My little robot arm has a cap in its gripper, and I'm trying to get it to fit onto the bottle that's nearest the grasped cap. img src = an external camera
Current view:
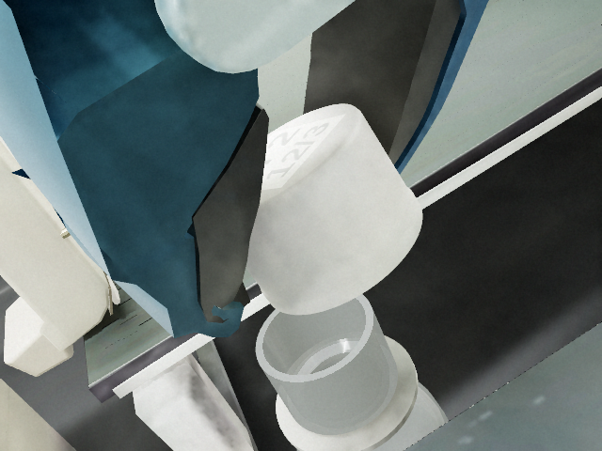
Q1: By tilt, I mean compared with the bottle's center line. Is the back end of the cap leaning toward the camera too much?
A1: No

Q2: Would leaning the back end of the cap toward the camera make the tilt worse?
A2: No

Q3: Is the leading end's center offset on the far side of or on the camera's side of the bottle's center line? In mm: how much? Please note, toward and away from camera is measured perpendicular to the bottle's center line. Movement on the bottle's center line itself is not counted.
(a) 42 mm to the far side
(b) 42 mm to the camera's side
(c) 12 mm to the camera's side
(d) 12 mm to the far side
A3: c

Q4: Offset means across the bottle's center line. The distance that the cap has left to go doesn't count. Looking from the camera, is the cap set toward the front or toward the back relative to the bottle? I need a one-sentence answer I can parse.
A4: It is set toward the front.

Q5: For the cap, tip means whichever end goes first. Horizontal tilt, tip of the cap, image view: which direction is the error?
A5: Right
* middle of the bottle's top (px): [313, 330]
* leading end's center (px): [340, 248]
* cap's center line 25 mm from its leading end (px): [282, 163]
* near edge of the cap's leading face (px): [365, 291]
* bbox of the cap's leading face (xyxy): [266, 190, 422, 315]
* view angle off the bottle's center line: 48 degrees
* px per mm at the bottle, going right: 3.6
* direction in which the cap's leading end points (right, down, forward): [0.52, 0.74, 0.42]
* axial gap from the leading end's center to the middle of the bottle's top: 30 mm
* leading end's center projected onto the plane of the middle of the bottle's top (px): [377, 333]
